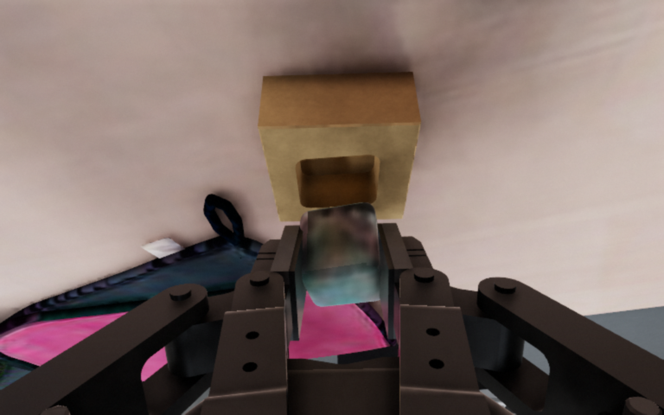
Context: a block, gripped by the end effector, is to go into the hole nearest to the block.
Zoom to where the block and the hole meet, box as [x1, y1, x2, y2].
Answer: [280, 140, 480, 340]
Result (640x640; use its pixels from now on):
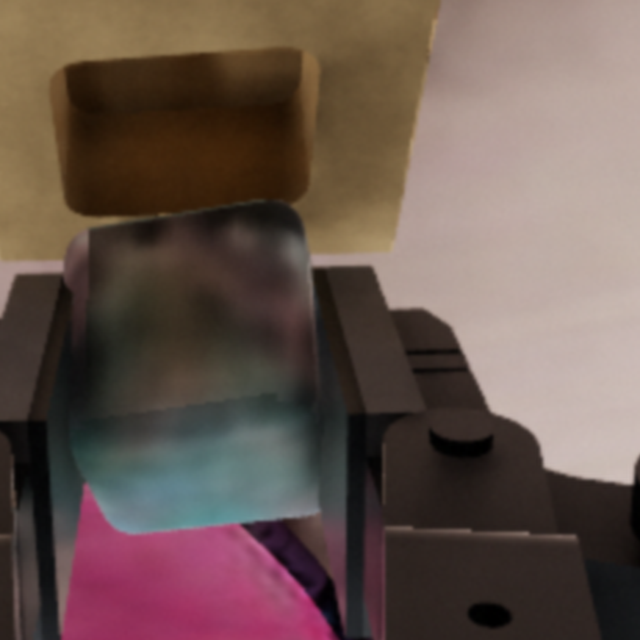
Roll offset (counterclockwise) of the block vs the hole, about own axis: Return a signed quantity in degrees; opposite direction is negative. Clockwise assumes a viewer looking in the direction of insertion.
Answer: +9
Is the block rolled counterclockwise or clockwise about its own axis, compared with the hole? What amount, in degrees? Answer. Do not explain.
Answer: counterclockwise, 9°
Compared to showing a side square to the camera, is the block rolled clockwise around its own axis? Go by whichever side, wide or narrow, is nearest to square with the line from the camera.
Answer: no
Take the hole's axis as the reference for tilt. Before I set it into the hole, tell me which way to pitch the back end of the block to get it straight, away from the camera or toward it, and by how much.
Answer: Away from the camera by 3°
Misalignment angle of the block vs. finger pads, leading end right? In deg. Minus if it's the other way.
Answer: 0
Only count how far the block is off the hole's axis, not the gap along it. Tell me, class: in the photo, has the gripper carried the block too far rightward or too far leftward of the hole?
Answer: It has carried it too far rightward.
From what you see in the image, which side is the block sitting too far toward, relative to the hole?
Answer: The right
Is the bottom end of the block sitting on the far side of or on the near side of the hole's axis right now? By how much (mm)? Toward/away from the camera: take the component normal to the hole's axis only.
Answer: far side, 10 mm
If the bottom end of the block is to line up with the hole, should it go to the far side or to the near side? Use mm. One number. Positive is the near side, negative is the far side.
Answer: +10
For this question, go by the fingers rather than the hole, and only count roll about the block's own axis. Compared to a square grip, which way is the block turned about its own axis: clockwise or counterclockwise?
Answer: counterclockwise
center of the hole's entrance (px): [184, 139]
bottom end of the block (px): [197, 270]
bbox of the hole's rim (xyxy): [42, 46, 322, 218]
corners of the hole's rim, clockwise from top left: [42, 54], [322, 46], [306, 212], [66, 218]
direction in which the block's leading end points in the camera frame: [-0.01, -0.80, 0.60]
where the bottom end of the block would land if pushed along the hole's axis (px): [195, 194]
